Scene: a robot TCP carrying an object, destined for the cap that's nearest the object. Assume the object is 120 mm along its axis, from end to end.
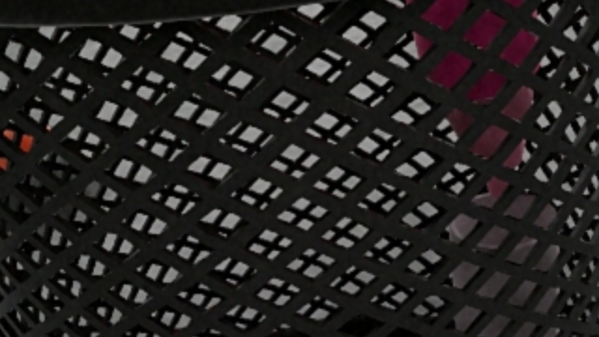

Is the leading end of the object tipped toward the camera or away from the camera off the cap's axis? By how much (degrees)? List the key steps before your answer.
If it were straight, the object would be seen about 59° from end-on
It's seen about 49° from end-on
Its back end leans 59 - 49 = 10° toward the camera, so its leading end points away from the camera
=> away, 10°

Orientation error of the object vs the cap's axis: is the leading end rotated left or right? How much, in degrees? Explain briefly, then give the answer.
Leading end at (503, 195)
20 mm back along its center line: (484, 82)
If it were straight, that would be at (498, 67)
The difference has a component of 14.5 px left
At about 7.57 px/mm, that's 14.5 / 7.57 = 1.9 mm
Its back end leans asin(1.9 / 20) = 5° that way, so its leading end points right
=> right, 5°

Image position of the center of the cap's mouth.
(503, 218)

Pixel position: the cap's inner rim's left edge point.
(454, 220)

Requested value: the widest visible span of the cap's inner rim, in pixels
98 px

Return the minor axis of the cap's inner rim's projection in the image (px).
52 px

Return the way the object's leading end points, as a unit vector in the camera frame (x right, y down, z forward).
[0.21, 0.72, 0.66]

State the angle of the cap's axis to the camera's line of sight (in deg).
58°

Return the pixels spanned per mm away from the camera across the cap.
3.6

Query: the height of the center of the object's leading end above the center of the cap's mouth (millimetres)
4.0 mm

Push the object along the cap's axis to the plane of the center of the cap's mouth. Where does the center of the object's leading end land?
(503, 218)

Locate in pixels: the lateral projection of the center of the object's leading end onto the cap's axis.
(502, 195)

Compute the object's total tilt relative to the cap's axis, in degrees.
12°
